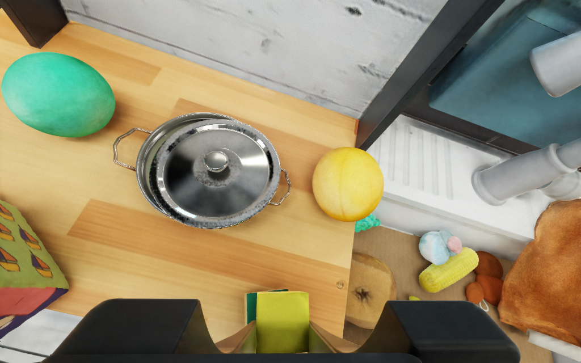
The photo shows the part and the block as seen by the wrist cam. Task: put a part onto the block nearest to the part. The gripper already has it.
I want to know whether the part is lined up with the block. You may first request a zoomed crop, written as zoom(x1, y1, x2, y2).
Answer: zoom(230, 263, 330, 363)
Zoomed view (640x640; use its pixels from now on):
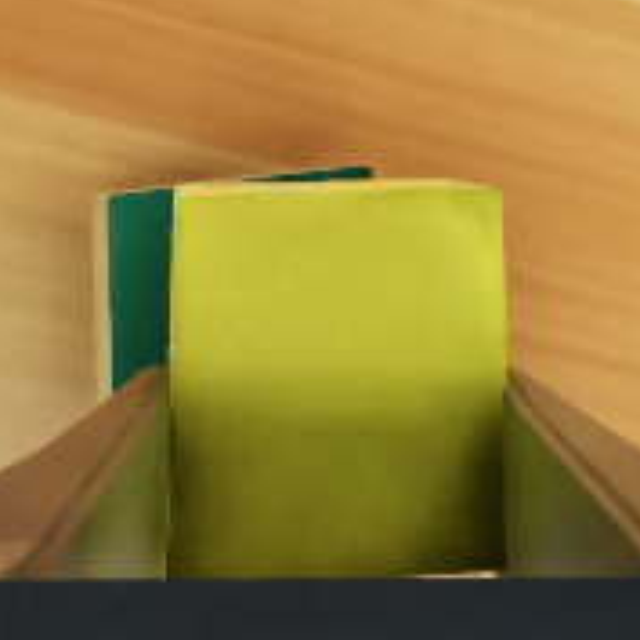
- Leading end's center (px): (312, 337)
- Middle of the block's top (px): (251, 331)
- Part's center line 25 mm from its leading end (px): (338, 374)
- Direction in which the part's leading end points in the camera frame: [-0.14, 0.38, 0.92]
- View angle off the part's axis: 8°
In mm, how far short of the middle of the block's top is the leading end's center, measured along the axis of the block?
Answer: Hard to tell from nearly end-on: about 0 to 15 mm. A side view would help.
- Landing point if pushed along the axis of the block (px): (309, 336)
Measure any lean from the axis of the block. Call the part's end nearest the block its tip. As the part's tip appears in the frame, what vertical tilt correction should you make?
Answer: Tip tilted down
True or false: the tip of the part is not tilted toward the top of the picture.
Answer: False
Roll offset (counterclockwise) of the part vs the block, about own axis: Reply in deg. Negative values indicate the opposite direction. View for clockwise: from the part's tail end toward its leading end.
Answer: -4
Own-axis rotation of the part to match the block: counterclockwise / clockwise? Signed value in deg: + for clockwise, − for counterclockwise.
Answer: -4
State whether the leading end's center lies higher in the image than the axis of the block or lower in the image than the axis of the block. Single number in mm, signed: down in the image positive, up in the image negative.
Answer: 0.5
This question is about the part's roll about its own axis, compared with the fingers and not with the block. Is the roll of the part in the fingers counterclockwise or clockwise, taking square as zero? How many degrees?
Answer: Counterclockwise, 1°
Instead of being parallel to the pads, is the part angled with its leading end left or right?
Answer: Left
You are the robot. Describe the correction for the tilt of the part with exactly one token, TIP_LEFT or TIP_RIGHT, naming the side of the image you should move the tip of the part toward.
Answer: TIP_LEFT
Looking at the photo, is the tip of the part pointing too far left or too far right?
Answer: It's pointing too far right.
